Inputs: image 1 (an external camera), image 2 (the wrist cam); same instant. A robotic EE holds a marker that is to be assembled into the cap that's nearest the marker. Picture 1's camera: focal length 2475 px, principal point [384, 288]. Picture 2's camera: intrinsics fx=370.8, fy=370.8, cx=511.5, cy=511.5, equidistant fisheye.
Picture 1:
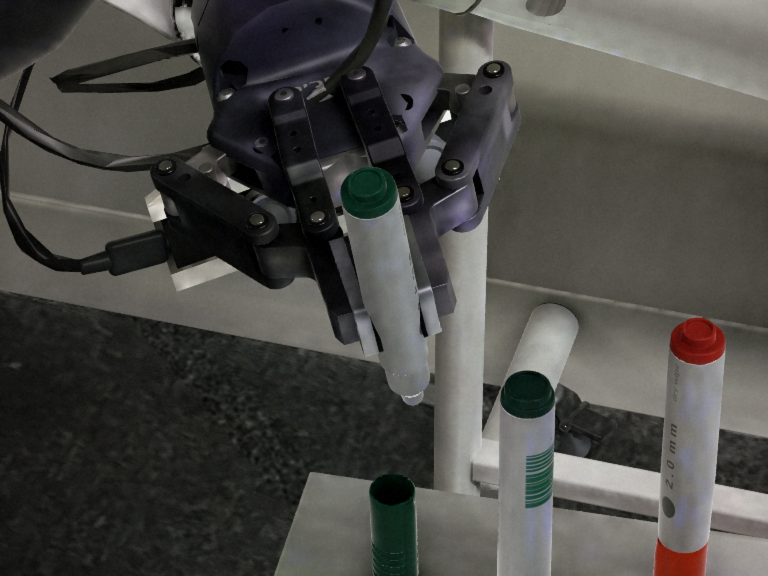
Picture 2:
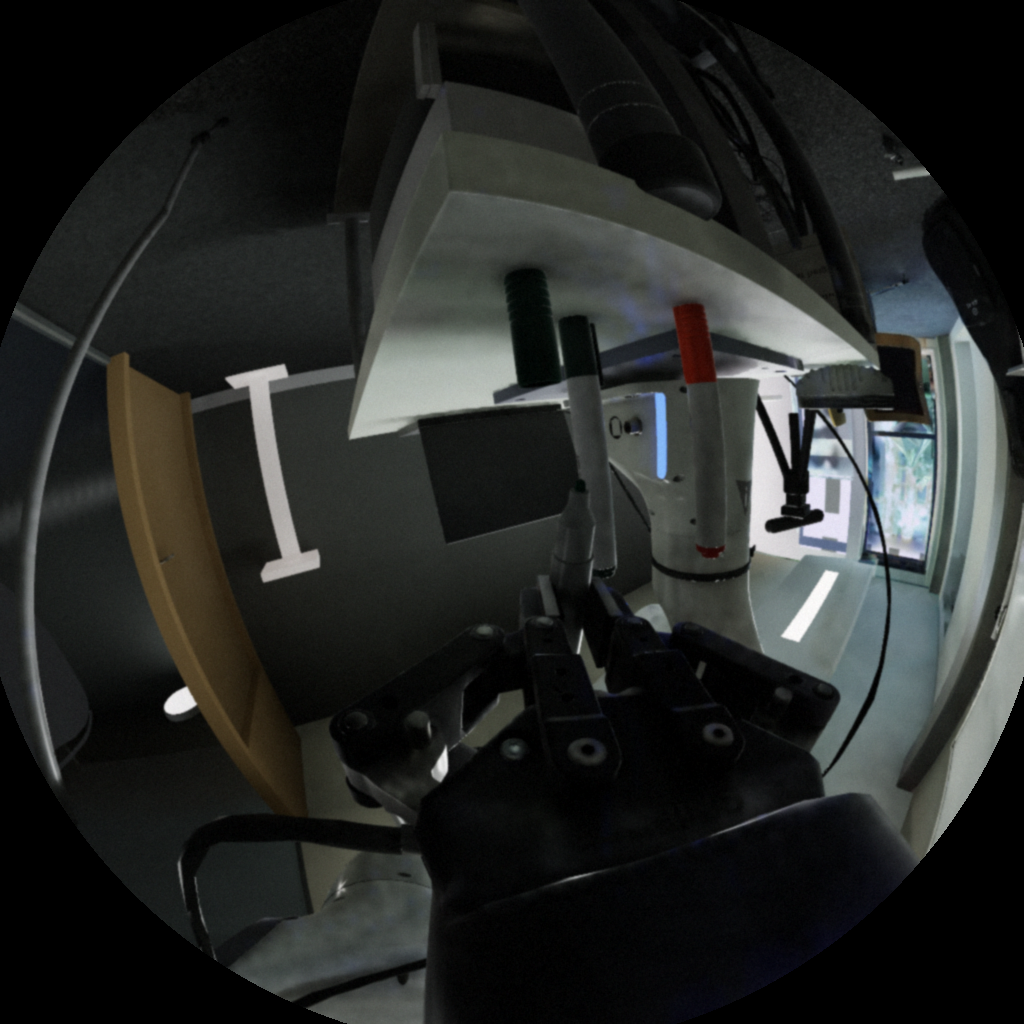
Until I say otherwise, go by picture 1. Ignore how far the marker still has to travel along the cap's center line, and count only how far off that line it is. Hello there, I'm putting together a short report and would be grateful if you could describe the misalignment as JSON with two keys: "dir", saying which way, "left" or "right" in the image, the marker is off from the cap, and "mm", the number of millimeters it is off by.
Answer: {"dir": "right", "mm": 7.9}
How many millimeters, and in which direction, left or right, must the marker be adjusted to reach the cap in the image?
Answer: 7.9 mm, left
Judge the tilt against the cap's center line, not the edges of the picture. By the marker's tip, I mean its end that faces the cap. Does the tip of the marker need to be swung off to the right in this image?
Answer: No.
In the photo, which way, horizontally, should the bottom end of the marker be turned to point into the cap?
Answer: Left
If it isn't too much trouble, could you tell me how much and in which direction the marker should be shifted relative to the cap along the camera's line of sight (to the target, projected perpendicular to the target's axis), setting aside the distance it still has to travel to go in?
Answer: 6.0 mm toward the camera
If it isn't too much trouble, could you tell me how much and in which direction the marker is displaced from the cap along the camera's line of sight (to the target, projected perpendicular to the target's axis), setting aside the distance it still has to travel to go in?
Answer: 6.0 mm away from the camera
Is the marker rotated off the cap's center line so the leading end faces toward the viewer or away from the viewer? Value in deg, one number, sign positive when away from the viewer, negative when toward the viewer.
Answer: +14
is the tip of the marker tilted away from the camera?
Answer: yes
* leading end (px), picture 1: [414, 403]
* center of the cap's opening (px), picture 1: [392, 489]
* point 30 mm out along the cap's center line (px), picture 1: [391, 427]
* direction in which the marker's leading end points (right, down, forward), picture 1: [0.12, 0.56, 0.82]
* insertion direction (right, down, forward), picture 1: [0.01, 0.75, 0.66]
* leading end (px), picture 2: [581, 479]
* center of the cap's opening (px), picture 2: [540, 383]
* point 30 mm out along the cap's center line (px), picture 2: [552, 466]
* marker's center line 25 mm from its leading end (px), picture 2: [574, 542]
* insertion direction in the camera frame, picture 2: [-0.15, -0.97, -0.21]
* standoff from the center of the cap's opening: 35.6 mm
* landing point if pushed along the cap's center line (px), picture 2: [567, 379]
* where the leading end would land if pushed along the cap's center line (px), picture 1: [414, 477]
